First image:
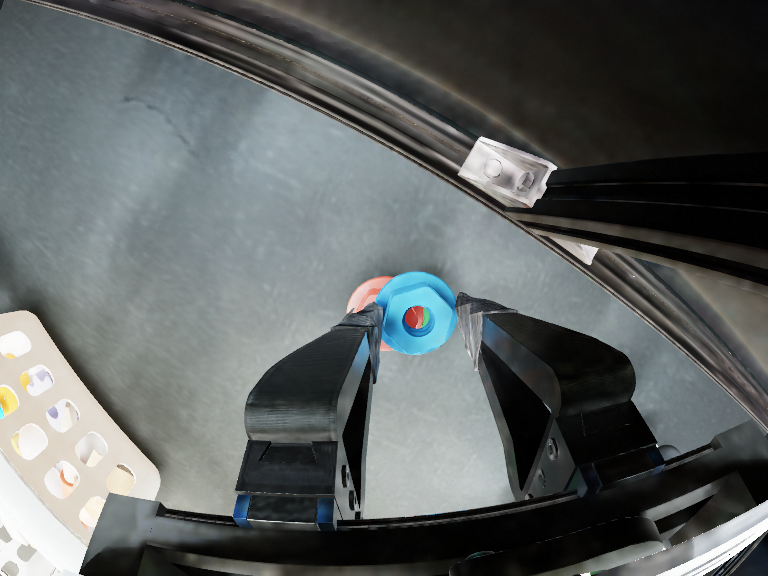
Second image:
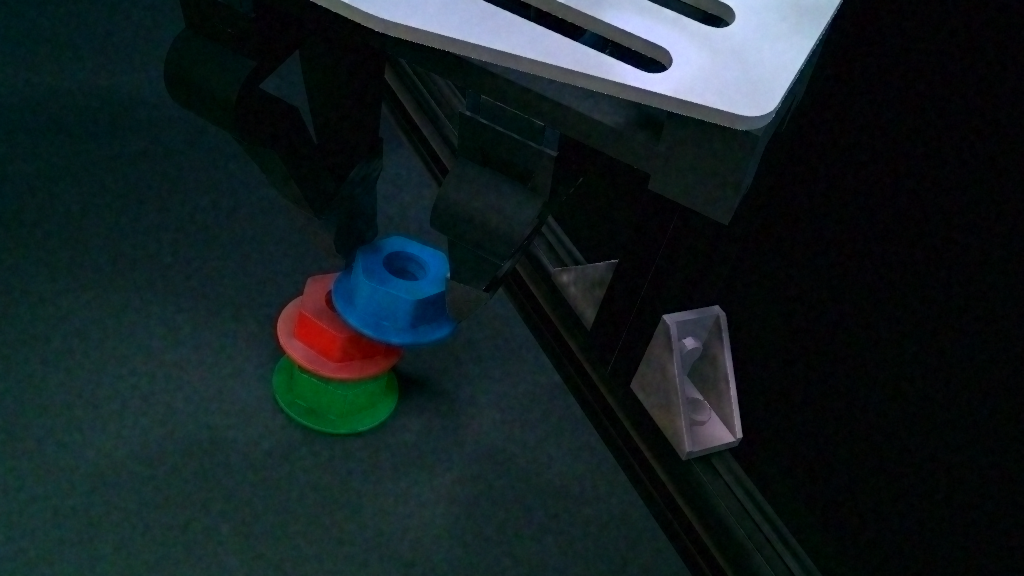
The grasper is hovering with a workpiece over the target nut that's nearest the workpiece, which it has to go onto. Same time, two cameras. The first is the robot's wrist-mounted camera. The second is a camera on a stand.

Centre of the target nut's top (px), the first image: [386, 322]
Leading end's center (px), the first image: [415, 313]
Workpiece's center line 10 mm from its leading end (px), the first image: [418, 319]
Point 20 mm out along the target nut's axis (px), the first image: [388, 338]
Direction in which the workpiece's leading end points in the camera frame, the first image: [-0.01, -0.16, 0.99]
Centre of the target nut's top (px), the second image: [348, 301]
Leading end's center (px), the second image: [396, 304]
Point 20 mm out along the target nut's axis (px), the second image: [360, 243]
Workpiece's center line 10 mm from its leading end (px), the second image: [404, 274]
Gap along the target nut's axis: 4 mm
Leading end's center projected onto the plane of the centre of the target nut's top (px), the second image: [393, 315]
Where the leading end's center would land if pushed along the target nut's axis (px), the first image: [414, 310]
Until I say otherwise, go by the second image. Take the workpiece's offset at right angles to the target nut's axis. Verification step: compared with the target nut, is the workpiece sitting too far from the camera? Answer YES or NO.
NO
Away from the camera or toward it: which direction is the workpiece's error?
Toward the camera.
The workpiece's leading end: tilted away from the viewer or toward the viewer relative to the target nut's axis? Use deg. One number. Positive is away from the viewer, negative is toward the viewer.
-4
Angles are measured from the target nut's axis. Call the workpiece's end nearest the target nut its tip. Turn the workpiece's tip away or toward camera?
away
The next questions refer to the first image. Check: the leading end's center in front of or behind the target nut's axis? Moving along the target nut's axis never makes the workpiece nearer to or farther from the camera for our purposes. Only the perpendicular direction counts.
In front
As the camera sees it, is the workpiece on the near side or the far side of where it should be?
the near side
